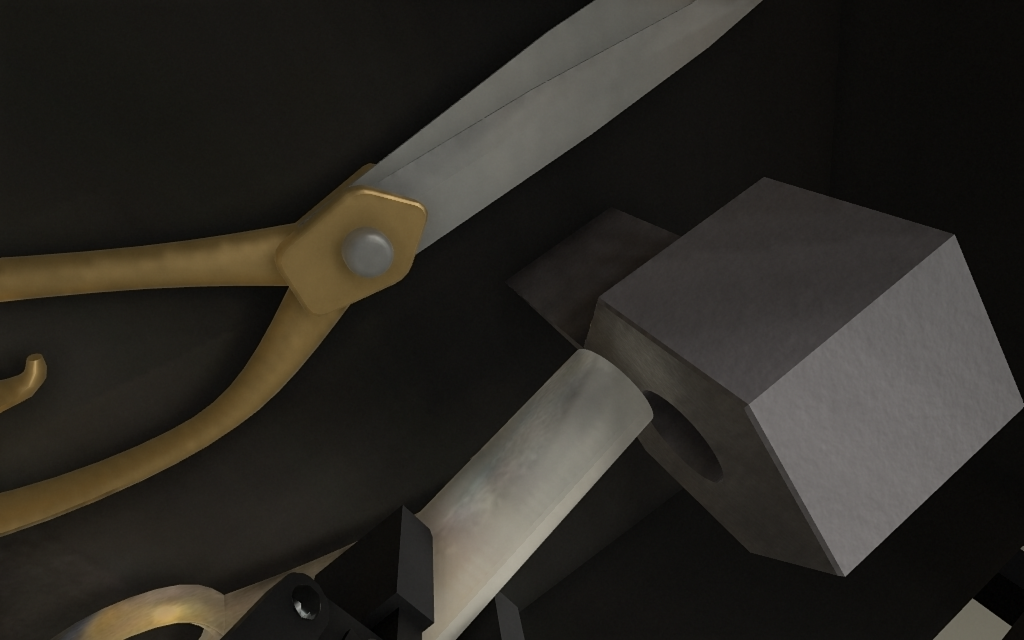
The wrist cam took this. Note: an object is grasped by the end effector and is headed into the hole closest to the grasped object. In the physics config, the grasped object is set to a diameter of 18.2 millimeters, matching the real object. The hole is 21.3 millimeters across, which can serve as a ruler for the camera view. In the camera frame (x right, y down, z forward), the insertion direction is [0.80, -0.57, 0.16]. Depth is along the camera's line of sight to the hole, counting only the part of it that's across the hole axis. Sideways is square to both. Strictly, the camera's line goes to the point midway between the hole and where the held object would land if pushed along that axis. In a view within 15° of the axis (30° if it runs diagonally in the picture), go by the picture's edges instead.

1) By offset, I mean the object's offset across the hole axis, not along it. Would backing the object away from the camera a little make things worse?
No
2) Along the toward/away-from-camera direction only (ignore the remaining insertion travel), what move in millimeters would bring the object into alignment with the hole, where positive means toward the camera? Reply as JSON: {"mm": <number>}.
{"mm": -6.9}
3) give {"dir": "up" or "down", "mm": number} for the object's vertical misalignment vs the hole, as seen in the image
{"dir": "up", "mm": 14.5}
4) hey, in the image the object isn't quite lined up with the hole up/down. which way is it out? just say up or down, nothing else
up
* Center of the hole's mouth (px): (679, 435)
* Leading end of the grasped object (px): (614, 383)
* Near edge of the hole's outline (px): (696, 428)
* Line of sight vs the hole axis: 74°
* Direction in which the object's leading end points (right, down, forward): [0.70, -0.68, 0.21]
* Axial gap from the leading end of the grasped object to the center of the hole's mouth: 5.0 mm
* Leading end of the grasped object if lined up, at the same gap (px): (659, 452)
